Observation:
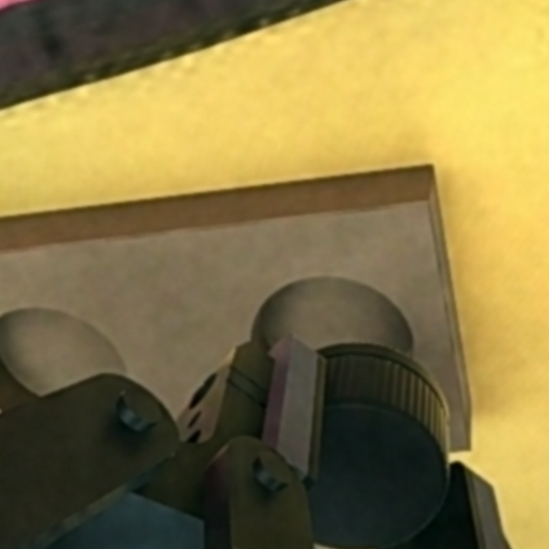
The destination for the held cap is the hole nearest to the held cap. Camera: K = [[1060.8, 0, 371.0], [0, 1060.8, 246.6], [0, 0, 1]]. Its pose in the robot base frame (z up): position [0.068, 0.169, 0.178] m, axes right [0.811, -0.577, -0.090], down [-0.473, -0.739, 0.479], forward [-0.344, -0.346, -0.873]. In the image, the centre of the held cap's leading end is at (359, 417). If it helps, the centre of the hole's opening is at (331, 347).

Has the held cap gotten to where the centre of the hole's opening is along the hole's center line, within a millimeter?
no

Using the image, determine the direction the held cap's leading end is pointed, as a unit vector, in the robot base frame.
[-0.06, -0.01, -1.00]

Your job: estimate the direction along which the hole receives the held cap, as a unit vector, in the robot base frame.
[0.00, 0.00, -1.00]

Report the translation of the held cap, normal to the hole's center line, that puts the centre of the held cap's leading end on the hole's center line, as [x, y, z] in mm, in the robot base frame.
[-10.0, 0.2, 0.0]
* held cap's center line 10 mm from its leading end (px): (355, 453)

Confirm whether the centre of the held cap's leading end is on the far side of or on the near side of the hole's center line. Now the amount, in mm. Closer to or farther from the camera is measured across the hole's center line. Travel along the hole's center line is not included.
7 mm to the near side

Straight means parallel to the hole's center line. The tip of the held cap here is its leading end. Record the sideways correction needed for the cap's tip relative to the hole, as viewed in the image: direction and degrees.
Right, 2°
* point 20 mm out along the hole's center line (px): (318, 409)

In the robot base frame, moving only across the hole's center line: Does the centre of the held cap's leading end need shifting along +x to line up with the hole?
no
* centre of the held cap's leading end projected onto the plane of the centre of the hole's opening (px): (374, 325)
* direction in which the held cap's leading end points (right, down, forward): [0.05, -0.44, 0.90]
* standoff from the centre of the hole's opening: 29 mm
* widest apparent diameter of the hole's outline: 165 px
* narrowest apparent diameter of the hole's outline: 135 px
